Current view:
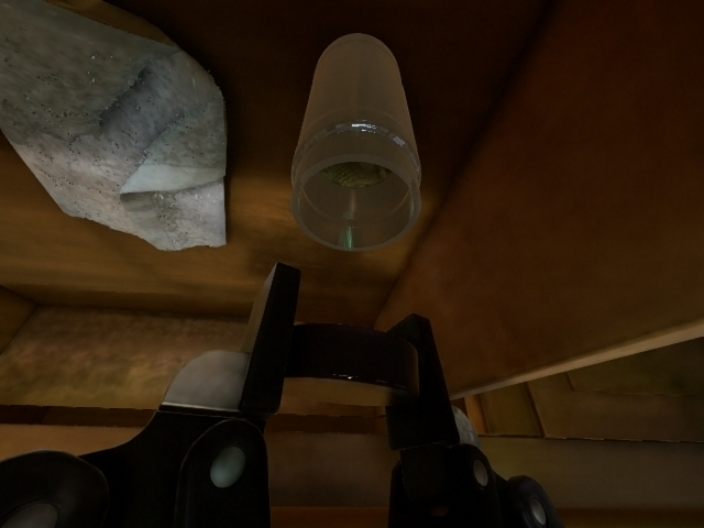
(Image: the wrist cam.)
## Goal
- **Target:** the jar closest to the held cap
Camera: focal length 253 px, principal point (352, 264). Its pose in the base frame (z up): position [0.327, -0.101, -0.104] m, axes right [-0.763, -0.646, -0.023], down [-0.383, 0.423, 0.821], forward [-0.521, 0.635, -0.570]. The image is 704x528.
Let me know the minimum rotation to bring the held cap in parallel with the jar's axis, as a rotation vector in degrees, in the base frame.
[2, -3, 0]

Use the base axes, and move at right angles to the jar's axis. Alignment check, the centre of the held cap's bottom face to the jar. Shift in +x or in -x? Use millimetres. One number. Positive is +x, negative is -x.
14.0

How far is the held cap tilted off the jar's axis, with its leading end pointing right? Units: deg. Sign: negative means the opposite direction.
3.5

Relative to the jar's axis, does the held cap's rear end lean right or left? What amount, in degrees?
Left, 3.5 deg

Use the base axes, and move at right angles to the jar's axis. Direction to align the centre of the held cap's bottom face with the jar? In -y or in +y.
-y

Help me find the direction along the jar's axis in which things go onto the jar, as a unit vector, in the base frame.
[0.00, 0.00, -1.00]

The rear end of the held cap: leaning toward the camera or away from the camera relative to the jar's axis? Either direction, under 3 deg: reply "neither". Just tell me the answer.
neither

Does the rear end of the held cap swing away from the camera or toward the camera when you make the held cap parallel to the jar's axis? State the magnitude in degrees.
Away, 0.2 deg

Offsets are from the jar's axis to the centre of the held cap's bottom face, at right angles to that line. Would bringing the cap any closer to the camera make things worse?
No

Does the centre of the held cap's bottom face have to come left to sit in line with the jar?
No

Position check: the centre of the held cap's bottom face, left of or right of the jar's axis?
Left

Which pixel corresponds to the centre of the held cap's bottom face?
(343, 350)

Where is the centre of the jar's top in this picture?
(355, 213)

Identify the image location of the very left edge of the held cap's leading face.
(272, 344)

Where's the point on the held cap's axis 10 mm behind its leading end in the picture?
(339, 386)

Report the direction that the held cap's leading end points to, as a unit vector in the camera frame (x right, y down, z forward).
[0.08, -0.82, 0.57]

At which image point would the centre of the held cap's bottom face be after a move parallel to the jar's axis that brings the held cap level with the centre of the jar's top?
(346, 261)
